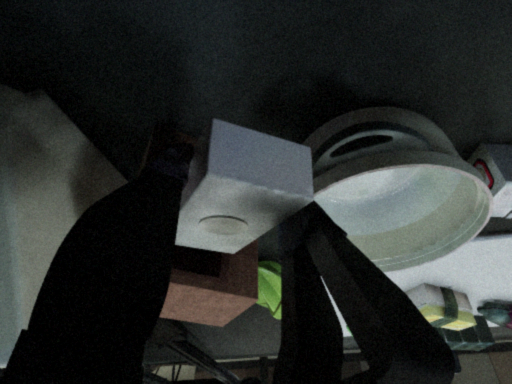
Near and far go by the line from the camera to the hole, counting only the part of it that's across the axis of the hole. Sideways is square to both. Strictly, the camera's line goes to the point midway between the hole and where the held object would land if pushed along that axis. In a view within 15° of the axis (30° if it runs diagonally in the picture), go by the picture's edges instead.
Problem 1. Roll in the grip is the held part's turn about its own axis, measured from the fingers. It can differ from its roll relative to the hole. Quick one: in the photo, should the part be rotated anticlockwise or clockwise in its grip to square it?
It should be rotated clockwise in its grip.
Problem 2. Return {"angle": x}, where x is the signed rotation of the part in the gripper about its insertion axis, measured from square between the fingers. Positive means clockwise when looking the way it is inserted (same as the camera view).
{"angle": -7}
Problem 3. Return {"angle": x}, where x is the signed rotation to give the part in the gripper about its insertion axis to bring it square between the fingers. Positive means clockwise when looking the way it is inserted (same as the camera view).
{"angle": 7}
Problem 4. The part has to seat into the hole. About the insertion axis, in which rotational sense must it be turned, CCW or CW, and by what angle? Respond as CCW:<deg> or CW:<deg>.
CW:4
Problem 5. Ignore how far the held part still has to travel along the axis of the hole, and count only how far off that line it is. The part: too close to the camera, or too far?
Too far
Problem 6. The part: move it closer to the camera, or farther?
Closer
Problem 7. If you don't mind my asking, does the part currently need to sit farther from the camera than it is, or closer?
closer
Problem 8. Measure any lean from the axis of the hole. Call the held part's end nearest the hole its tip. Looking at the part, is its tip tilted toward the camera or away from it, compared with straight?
away
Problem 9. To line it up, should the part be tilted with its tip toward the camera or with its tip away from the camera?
Tilt it 12° with its tip toward the camera.
